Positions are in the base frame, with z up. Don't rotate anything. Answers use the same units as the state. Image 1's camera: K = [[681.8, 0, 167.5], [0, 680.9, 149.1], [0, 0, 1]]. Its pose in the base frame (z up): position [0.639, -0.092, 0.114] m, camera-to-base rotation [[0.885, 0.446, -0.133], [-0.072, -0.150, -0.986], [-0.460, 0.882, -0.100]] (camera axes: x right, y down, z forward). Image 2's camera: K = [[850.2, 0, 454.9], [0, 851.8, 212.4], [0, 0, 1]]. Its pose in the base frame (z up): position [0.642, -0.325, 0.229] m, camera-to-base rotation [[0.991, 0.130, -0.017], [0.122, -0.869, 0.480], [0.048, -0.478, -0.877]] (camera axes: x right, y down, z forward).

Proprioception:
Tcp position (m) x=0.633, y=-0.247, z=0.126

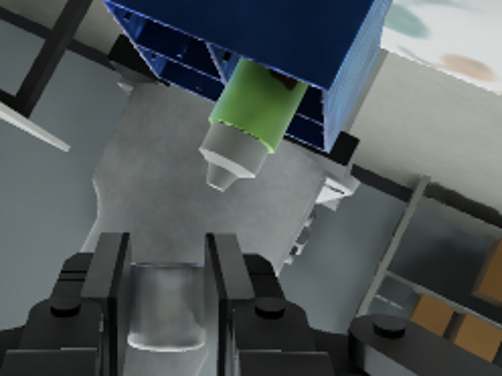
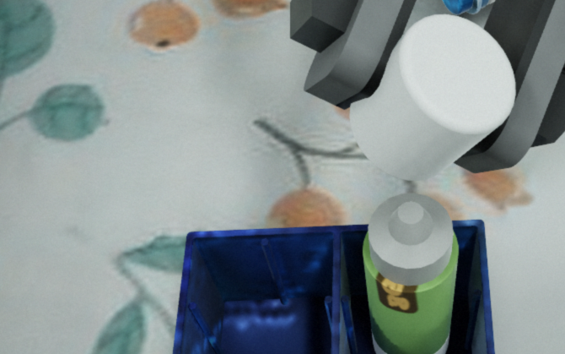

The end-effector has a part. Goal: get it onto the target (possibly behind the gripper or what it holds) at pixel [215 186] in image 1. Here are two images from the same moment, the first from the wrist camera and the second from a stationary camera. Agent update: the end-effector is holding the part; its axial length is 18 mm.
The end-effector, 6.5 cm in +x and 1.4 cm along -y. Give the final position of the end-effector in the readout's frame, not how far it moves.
x=0.698, y=-0.261, z=0.126
